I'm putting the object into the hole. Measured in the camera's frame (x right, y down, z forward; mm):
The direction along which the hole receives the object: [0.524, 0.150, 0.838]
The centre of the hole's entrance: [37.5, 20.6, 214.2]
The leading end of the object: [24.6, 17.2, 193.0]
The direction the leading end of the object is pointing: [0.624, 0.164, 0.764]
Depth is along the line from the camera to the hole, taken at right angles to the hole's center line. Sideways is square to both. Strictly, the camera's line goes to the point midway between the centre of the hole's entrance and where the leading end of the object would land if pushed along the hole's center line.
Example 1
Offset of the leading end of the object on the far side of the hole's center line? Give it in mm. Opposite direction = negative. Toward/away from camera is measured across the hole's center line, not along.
0
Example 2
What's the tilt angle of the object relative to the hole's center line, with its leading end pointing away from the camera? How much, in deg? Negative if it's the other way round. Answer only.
-7
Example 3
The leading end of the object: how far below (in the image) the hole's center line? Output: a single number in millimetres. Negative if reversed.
0
